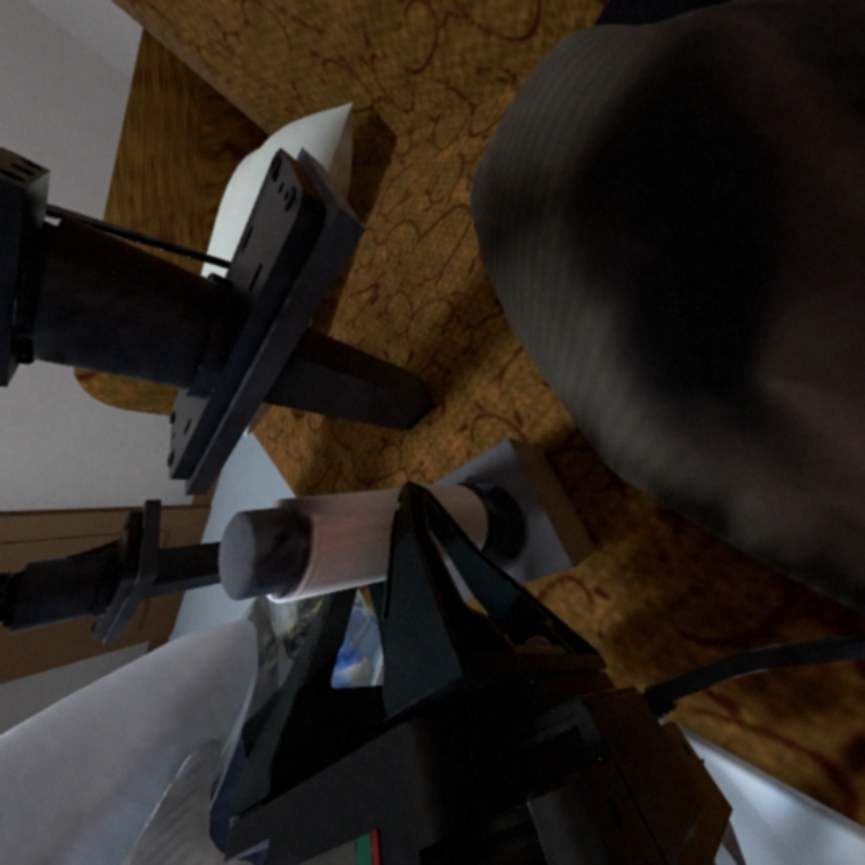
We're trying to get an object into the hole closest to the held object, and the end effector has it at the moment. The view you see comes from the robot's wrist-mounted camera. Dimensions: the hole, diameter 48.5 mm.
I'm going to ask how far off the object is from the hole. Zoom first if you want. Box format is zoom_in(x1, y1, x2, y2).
zoom_in(130, 260, 560, 690)
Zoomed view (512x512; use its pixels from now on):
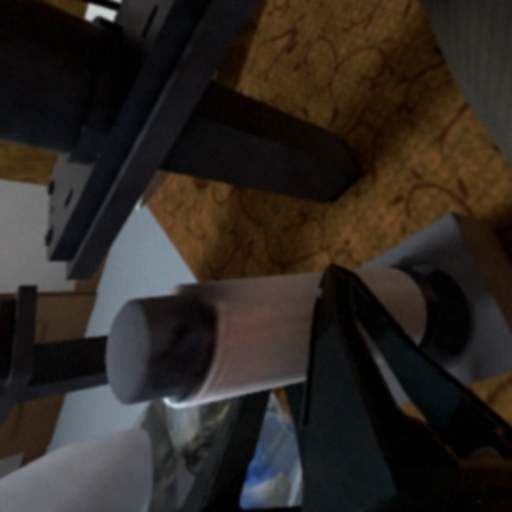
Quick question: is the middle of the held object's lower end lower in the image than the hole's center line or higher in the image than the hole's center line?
higher
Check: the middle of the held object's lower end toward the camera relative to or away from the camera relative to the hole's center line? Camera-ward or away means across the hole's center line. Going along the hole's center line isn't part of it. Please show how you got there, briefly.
Leading end at (396, 310), hole at (423, 315)
Gap along the axis ≈ 2.1 mm
Pushed straight in, it lands at (398, 310)
Its miss has a component of 22.9 px away from the camera
Scale that way ≈ 1.67 px/mm
Offset = 22.9 / 1.67 = 13.7 mm
Answer: away
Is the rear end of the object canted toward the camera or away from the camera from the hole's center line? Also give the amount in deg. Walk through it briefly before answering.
If it were straight, the object would be seen about 34° from end-on
It's seen about 30° from end-on
Its rear end leans 34 - 30 = 4° toward the camera, so its leading end points away from the camera
Answer: toward, 4 degrees
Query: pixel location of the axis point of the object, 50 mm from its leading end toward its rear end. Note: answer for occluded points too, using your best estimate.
(335, 320)
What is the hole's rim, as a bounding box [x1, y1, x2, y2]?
[383, 265, 470, 367]
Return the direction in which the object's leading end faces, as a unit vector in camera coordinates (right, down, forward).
[0.57, 0.16, 0.80]
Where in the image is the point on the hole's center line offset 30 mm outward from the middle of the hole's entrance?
(388, 321)
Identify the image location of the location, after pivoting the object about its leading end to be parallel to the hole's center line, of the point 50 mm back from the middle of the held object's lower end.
(328, 321)
